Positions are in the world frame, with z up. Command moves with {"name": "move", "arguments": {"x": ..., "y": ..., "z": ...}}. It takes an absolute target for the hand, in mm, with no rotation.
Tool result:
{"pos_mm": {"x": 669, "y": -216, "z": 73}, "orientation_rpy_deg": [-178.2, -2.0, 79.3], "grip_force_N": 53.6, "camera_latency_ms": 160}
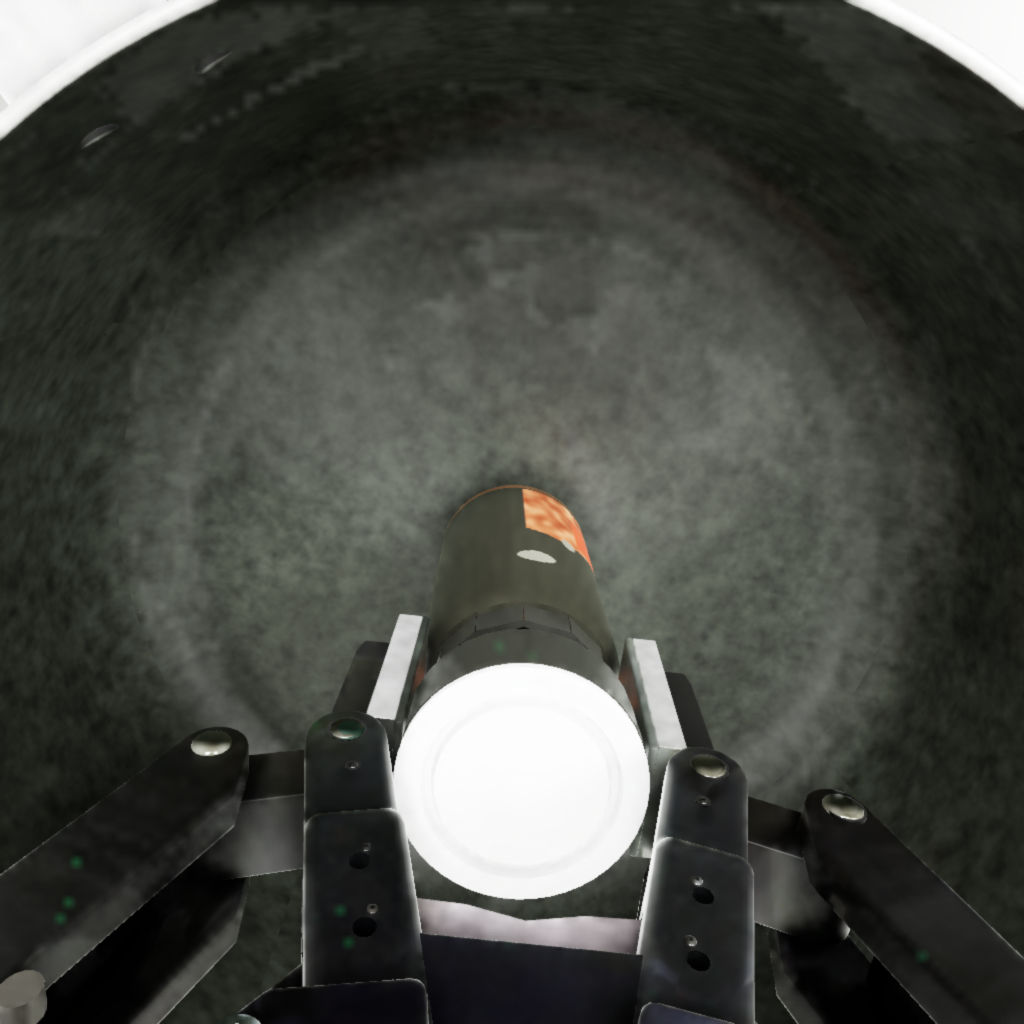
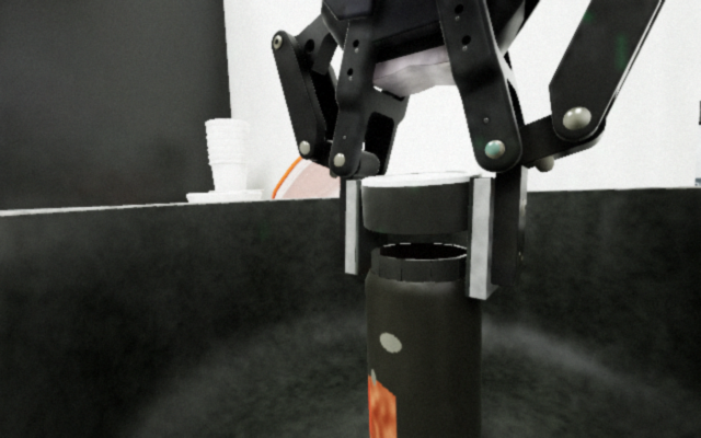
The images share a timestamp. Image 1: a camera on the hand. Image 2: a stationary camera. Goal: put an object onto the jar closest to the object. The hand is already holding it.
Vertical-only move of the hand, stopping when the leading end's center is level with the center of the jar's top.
{"name": "move", "arguments": {"x": 669, "y": -216, "z": 63}}

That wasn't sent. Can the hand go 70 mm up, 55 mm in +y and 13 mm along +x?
{"name": "move", "arguments": {"x": 682, "y": -161, "z": 143}}
